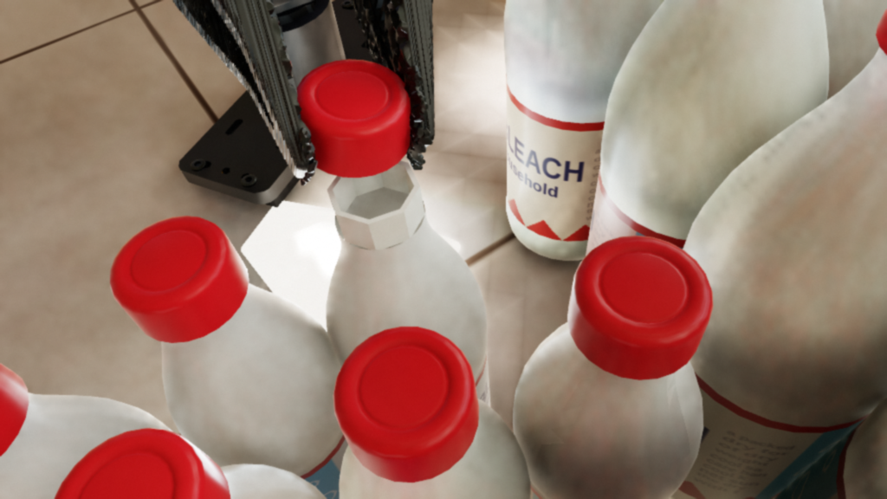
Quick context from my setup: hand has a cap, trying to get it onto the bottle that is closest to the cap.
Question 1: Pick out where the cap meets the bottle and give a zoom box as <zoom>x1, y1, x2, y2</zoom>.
<zoom>260, 50, 490, 280</zoom>
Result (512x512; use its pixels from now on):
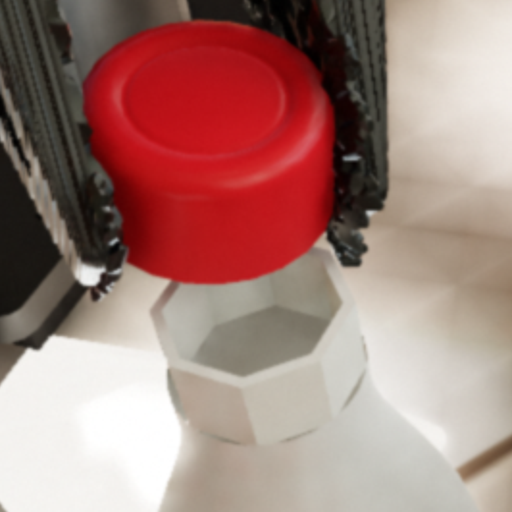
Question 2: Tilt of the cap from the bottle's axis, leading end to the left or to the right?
Left
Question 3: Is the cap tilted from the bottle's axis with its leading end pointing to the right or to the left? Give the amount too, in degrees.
9 deg left
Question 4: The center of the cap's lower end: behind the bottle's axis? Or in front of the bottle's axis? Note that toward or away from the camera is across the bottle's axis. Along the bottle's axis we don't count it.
Behind
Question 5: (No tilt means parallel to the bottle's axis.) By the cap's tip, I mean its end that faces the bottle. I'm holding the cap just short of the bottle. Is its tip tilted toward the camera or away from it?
Away from the camera.
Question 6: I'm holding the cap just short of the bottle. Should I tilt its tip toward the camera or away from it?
Toward the camera.
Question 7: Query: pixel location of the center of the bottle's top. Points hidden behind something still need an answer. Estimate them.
(251, 306)
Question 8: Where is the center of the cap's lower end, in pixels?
(210, 192)
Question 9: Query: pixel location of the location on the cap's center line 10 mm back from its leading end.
(207, 127)
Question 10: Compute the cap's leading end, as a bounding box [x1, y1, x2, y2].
[84, 109, 334, 284]
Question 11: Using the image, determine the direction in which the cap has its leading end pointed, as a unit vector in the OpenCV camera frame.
[-0.08, 0.59, 0.81]
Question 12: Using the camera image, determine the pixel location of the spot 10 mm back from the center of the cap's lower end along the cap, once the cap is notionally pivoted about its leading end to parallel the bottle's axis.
(193, 125)
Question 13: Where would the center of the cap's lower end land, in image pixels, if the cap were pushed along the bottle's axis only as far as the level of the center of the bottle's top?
(219, 226)
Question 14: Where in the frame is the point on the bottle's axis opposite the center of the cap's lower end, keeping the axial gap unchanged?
(243, 273)
